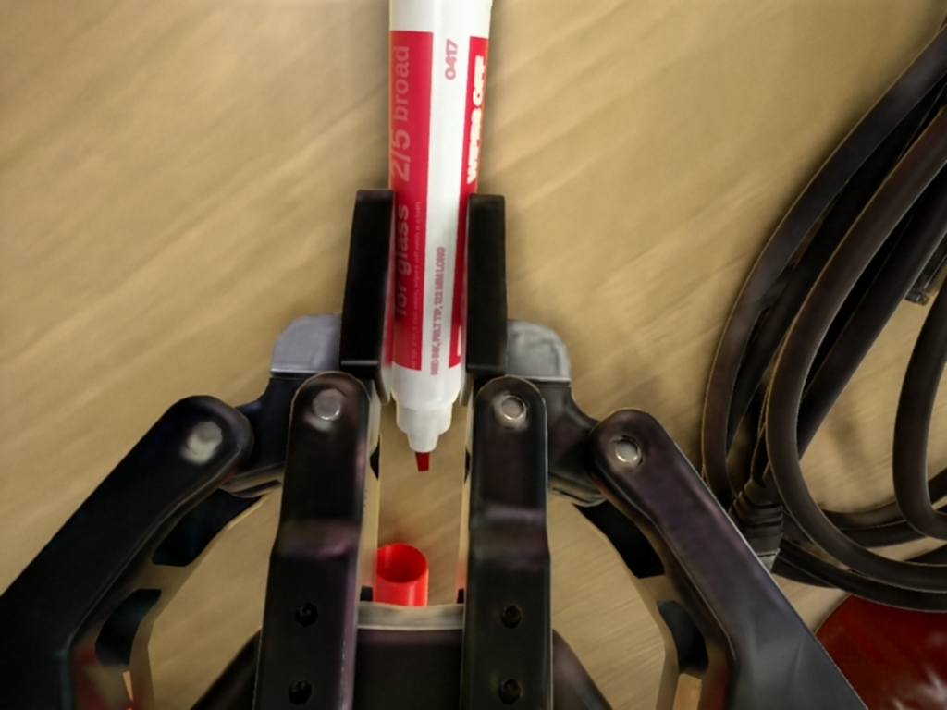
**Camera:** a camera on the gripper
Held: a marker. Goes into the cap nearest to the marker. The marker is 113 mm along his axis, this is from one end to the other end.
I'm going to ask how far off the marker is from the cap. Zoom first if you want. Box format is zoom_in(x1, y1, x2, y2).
zoom_in(260, 350, 610, 700)
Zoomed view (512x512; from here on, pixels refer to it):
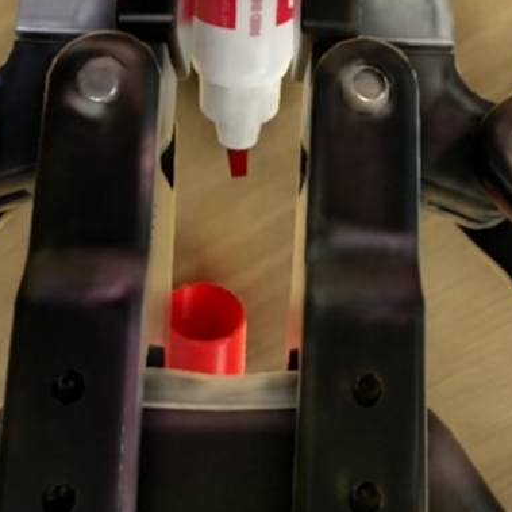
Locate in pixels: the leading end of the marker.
[237, 172]
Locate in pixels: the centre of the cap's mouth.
[203, 312]
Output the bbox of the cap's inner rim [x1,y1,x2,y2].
[165, 285, 241, 341]
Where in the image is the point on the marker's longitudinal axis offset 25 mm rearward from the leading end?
[242, 42]
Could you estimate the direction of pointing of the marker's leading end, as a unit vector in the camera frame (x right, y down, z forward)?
[-0.07, 0.90, 0.43]
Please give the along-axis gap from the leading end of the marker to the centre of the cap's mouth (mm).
30 mm
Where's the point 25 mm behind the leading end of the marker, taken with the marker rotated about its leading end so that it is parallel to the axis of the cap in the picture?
[252, 42]
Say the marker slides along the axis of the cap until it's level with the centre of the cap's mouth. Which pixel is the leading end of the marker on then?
[221, 309]
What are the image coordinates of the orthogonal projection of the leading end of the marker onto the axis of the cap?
[217, 175]
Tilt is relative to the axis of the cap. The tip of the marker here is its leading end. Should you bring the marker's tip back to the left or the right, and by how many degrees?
The left, 4°
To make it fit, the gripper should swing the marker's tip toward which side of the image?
Left
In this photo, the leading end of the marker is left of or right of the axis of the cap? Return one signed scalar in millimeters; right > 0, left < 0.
3
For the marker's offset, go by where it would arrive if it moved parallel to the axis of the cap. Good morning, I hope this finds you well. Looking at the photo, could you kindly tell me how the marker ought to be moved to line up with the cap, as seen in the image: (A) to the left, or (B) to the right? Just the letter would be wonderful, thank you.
A
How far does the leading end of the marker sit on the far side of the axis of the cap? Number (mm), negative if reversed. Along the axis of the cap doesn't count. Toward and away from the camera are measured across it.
1
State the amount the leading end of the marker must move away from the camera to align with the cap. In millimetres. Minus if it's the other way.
-1
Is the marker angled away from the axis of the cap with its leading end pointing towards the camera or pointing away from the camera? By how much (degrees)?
away, 1°
